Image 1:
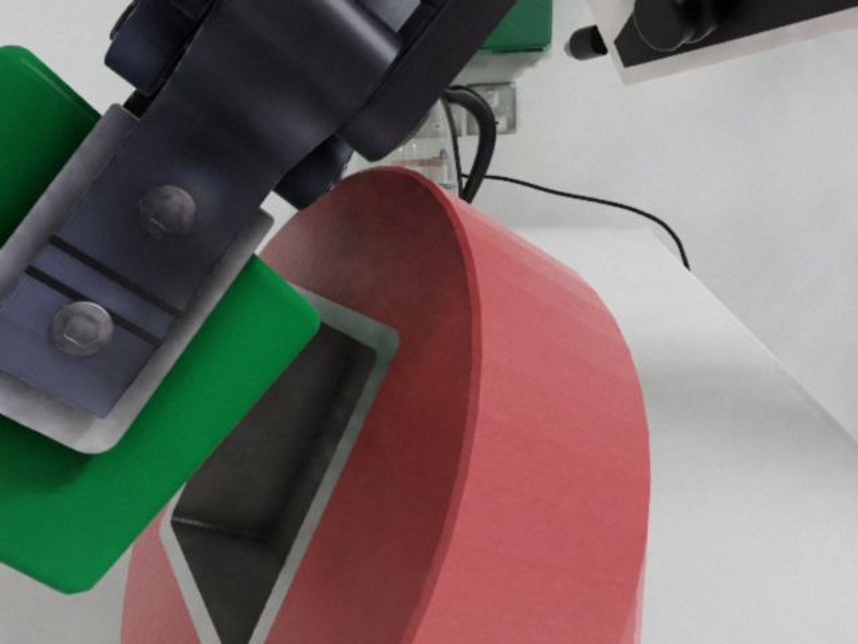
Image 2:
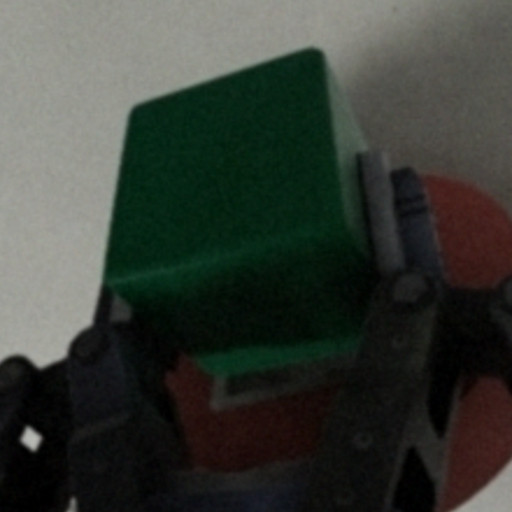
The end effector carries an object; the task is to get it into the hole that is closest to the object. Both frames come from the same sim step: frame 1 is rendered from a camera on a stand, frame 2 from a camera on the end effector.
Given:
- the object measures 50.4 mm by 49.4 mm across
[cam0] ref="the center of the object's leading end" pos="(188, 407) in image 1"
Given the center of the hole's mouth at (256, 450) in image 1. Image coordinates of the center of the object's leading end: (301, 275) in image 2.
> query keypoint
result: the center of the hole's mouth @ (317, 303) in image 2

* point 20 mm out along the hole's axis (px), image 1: (145, 418)
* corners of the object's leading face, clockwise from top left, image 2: (216, 220), (381, 175), (410, 339), (212, 380)
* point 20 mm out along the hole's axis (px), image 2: (285, 252)
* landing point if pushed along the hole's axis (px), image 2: (323, 310)
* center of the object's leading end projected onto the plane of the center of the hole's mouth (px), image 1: (261, 429)
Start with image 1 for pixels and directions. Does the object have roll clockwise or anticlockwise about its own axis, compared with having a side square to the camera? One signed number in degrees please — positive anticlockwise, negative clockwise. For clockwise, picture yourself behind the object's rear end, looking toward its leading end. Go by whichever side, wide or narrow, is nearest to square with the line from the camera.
-9
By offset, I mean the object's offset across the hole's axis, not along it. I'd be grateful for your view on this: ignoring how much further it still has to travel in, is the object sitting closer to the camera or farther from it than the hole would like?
farther
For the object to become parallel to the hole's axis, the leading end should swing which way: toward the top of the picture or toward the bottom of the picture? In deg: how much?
18 degrees up
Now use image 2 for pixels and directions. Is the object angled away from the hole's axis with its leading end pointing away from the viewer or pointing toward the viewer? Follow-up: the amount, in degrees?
18 degrees away
